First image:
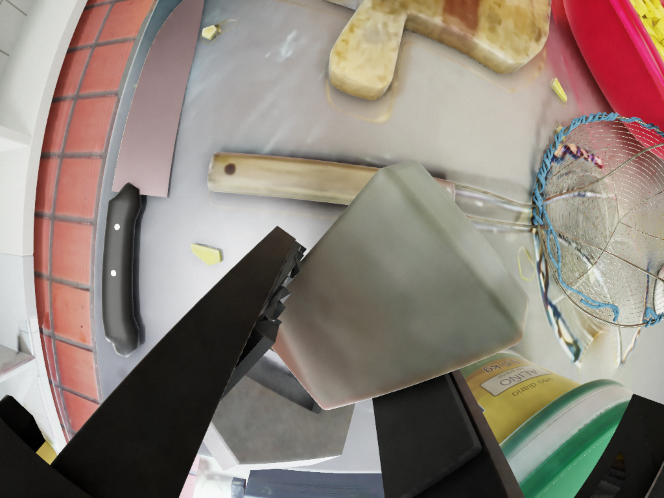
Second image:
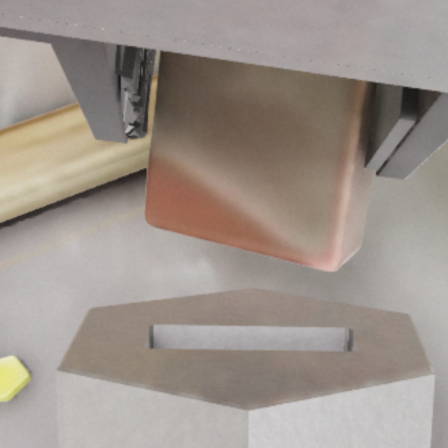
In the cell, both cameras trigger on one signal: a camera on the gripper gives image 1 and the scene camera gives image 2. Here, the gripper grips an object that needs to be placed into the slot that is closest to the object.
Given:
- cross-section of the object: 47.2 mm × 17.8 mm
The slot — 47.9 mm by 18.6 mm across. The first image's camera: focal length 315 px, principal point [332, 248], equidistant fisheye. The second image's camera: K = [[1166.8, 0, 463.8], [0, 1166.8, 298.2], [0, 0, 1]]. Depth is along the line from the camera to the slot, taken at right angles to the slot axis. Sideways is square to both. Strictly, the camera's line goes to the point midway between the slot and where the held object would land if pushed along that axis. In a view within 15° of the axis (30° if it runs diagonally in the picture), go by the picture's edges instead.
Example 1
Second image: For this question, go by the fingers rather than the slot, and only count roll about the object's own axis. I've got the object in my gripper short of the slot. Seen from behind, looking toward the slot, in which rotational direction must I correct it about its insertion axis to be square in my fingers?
Counter-clockwise

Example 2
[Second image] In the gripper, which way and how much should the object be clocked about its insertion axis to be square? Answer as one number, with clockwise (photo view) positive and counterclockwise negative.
-23°

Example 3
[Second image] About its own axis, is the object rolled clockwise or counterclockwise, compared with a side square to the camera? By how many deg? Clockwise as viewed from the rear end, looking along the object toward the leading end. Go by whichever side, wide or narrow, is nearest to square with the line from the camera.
Clockwise, 21 degrees

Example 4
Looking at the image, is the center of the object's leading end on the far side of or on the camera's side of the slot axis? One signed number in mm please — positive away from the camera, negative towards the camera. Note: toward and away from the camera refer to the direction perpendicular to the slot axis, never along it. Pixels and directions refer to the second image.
-0.5

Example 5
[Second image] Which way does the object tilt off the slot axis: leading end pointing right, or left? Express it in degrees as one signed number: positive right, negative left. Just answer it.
-5

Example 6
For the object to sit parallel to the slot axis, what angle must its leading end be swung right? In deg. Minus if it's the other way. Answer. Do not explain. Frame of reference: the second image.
5

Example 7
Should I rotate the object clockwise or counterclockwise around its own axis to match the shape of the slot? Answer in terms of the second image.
Counterclockwise

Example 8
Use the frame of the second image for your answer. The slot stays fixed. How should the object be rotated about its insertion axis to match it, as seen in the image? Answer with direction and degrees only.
counterclockwise 22 degrees

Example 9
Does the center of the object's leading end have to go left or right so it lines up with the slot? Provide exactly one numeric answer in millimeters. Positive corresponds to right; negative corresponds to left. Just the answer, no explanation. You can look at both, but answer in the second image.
0.5

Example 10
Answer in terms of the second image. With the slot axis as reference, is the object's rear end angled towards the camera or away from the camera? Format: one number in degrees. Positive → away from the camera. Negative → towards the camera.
-9

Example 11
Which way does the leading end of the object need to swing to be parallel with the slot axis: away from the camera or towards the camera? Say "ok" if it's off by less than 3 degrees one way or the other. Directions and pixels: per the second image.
Towards

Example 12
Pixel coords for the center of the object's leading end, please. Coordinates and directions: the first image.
[299, 353]

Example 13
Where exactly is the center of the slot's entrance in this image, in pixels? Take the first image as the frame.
[280, 374]

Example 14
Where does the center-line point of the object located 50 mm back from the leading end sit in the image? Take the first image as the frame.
[377, 302]

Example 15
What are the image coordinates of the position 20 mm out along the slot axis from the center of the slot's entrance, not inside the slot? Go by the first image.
[297, 356]

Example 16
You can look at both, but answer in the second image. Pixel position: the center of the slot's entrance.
[252, 337]

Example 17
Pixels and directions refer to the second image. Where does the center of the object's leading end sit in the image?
[251, 240]

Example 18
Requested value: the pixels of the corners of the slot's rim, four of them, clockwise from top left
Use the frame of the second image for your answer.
[150, 324], [352, 327], [358, 351], [142, 348]

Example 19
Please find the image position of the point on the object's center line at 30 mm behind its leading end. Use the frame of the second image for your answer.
[266, 112]

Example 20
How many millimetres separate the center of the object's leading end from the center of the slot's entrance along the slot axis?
23.3 mm

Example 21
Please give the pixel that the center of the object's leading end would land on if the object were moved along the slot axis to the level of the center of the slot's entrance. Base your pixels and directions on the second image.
[250, 338]

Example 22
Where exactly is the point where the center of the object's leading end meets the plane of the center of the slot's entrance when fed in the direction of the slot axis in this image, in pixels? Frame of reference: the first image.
[278, 375]

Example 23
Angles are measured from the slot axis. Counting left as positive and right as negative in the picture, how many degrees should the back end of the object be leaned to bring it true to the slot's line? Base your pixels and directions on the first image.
7°

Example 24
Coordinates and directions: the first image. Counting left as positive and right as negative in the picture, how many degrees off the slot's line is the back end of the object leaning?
-7°
